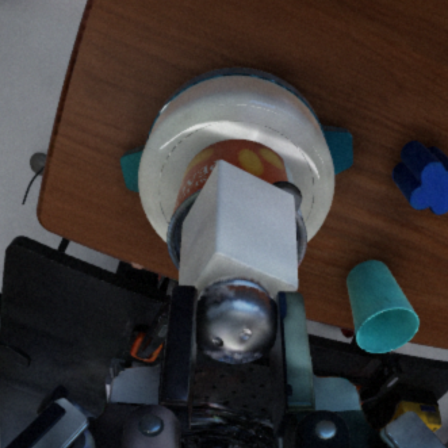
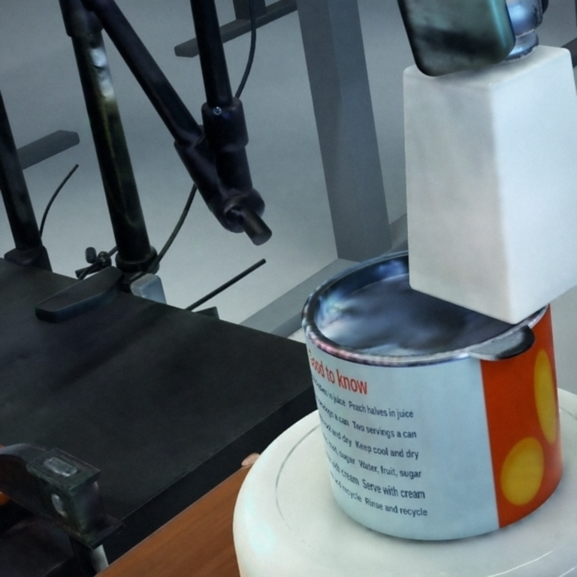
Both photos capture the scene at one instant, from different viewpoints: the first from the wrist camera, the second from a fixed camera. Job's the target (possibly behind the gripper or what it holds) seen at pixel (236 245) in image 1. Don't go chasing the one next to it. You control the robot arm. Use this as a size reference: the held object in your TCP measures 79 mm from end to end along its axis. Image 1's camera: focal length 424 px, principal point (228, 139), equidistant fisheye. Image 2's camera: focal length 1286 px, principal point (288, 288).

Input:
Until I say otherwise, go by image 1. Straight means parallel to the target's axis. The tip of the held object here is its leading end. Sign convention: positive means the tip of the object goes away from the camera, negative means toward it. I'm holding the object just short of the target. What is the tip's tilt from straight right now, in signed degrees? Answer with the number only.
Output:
2
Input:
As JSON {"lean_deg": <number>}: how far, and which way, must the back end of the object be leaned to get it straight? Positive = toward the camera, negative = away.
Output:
{"lean_deg": -2}
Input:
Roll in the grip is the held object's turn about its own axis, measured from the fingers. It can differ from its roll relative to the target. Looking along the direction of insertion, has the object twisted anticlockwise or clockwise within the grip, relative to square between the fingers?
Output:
clockwise
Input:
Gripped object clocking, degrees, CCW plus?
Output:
-24°
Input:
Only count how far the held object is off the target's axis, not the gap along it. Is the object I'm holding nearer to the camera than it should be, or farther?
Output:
It's nearer than it should be.
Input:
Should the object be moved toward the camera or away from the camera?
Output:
away from the camera
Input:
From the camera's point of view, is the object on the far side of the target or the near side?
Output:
The near side
